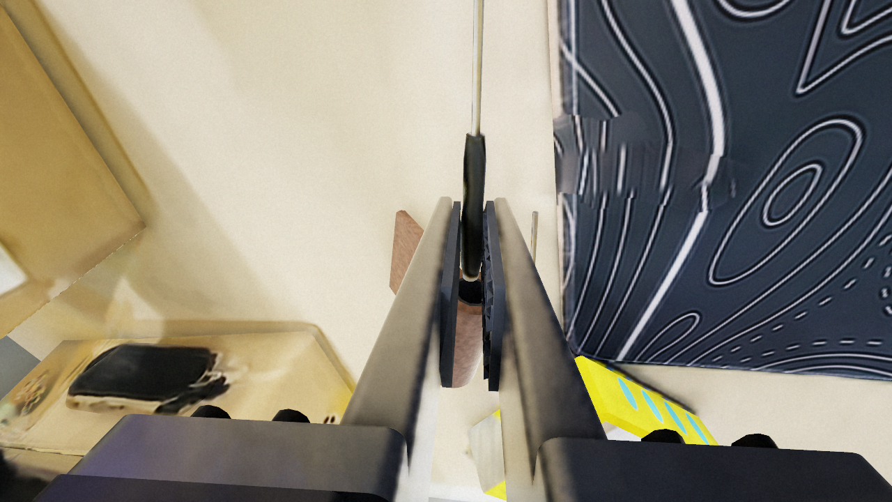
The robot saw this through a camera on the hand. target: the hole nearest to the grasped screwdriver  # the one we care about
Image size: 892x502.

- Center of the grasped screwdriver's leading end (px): (470, 276)
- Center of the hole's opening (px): (472, 290)
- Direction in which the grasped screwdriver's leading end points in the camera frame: [0.01, 0.79, 0.61]
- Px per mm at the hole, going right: 3.0
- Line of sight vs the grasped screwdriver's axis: 48.9°
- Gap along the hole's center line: 6.1 mm
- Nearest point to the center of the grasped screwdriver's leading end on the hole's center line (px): (476, 278)
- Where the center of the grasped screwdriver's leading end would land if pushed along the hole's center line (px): (466, 289)
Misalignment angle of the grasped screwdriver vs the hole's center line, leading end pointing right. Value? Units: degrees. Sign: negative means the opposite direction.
10.4
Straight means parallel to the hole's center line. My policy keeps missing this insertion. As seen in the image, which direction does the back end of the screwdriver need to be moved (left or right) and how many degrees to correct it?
Right, 10.4 degrees
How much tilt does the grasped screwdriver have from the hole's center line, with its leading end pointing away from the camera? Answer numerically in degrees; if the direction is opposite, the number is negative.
-1.1
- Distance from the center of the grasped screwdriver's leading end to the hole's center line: 2.0 mm
